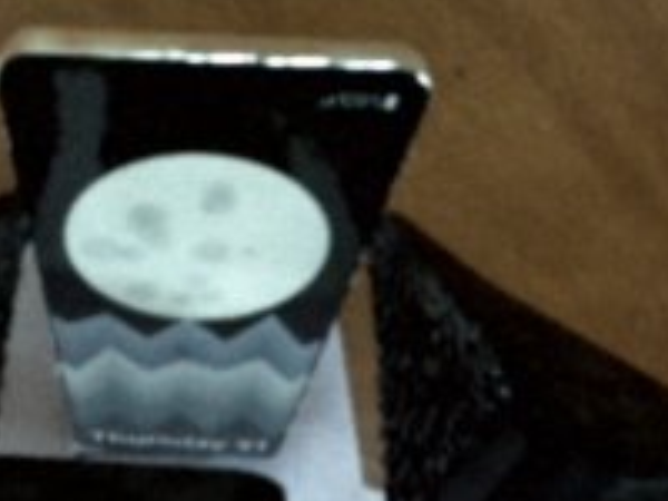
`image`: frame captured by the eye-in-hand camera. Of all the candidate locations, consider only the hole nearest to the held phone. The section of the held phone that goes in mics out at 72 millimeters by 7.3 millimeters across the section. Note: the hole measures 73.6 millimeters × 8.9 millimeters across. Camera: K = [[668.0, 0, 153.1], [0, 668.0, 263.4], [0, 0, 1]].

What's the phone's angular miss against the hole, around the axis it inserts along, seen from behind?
3 degrees clockwise
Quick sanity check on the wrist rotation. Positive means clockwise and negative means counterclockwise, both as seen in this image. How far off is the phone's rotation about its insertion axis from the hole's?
3°
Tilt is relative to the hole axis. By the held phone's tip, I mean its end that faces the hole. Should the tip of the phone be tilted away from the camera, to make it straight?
Yes
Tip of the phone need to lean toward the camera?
No
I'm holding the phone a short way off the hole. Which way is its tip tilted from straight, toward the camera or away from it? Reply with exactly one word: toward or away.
toward
